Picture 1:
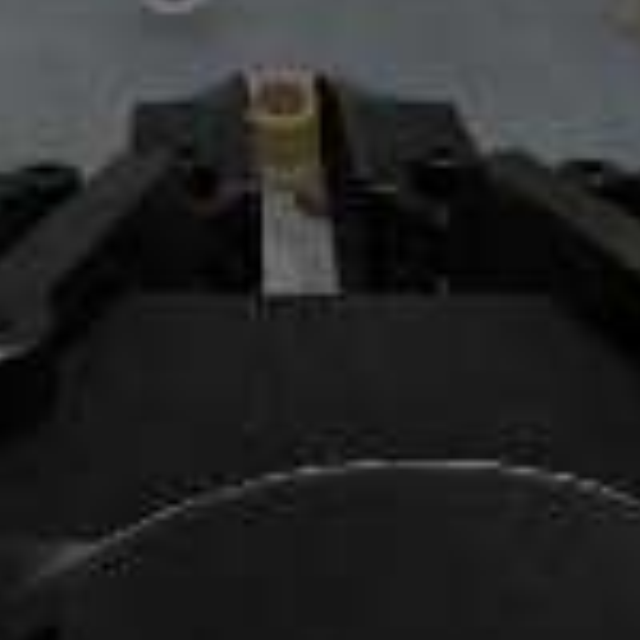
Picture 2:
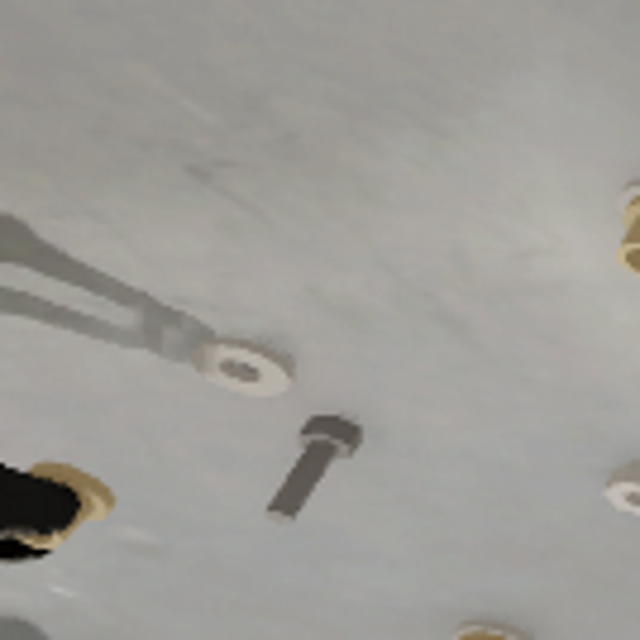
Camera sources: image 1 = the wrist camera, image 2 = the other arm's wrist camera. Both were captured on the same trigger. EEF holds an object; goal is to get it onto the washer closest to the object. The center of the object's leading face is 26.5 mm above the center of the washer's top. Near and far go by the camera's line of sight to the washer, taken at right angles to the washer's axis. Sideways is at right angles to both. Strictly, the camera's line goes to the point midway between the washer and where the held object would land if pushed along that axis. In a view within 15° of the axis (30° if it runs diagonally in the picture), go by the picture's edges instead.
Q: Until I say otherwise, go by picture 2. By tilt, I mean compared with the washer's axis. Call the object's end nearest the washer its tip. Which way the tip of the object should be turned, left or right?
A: It should be turned to the left.
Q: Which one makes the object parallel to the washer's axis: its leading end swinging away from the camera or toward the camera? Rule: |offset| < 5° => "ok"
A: ok
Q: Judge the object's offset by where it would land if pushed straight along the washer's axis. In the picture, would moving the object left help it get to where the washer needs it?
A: No
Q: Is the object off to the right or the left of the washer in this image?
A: The left
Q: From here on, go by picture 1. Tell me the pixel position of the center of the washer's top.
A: [243, 272]
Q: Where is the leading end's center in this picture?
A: [279, 153]
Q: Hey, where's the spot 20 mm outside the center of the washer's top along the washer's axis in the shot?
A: [245, 148]
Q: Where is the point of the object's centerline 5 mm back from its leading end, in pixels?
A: [280, 123]
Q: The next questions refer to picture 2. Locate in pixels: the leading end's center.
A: [73, 487]
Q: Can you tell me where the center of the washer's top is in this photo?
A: [240, 371]
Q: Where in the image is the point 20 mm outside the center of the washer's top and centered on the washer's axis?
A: [171, 466]
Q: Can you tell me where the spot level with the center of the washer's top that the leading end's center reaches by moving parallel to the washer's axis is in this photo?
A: [170, 358]
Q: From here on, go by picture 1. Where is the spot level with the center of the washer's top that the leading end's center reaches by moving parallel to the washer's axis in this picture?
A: [276, 325]
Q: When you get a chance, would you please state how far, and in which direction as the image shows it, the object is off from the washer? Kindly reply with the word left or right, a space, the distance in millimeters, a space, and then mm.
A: right 4.6 mm
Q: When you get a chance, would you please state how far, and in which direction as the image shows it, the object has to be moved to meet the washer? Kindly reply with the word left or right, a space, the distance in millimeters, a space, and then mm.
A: left 4.6 mm
